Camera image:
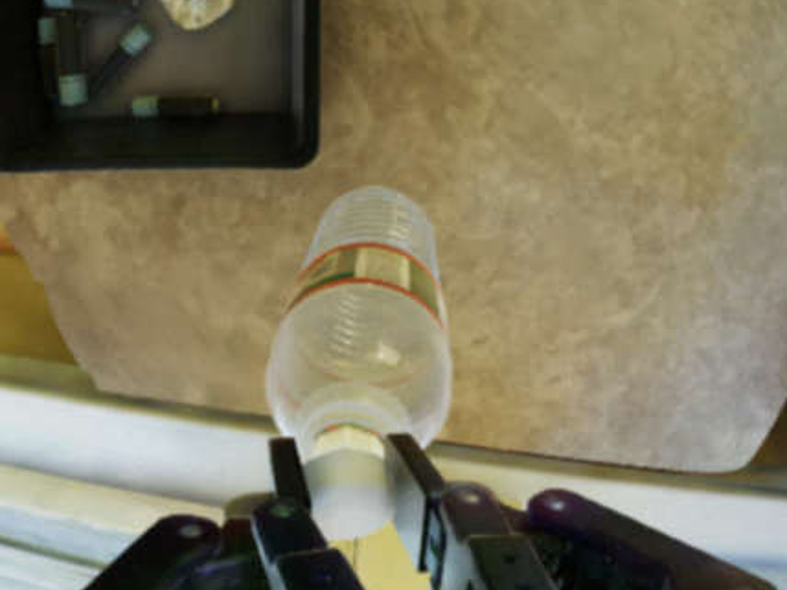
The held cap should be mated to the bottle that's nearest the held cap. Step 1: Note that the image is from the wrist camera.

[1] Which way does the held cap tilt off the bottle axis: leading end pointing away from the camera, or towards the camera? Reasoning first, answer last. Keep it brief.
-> Leading end at (341, 482)
10 mm back along its center line: (346, 512)
If it were straight, that would be at (337, 508)
The difference has a component of 4.9 px away from the camera
At about 2.73 px/mm, that's 4.9 / 2.73 = 1.8 mm
Its tail end leans asin(1.8 / 10) = 10° that way, so its leading end points towards the camera
So: towards
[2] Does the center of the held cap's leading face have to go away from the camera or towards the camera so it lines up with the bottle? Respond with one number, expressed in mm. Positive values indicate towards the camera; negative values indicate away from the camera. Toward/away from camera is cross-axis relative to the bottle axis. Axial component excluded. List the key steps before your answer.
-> Leading end at (341, 482), bottle at (347, 474)
Gap along the axis ≈ 7.3 mm
Pushed straight on, it lands at (343, 464)
Its miss has a component of 9.0 px towards the camera
Scale that way ≈ 2.68 px/mm
Offset = 9.0 / 2.68 = 3.4 mm
So: -3.4
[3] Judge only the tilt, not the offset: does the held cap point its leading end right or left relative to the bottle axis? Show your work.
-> Leading end at (341, 482)
10 mm back along its center line: (346, 512)
If it were straight, that would be at (337, 508)
The difference has a component of 9.5 px right
At about 3.86 px/mm, that's 9.5 / 3.86 = 2.5 mm
Its tail end leans asin(2.5 / 10) = 14° that way, so its leading end points left
So: left
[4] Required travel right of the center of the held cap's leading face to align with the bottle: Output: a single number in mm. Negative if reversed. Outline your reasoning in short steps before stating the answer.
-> Leading end at (341, 482), bottle at (347, 474)
Gap along the axis ≈ 7.3 mm
Pushed straight on, it lands at (343, 464)
Its miss has a component of 4.8 px left
Scale that way ≈ 3.57 px/mm
Offset = 4.8 / 3.57 = 1.3 mm
So: 1.3
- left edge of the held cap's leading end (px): (289, 485)
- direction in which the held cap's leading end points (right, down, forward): [-0.09, -0.69, 0.72]
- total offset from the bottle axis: 3.6 mm
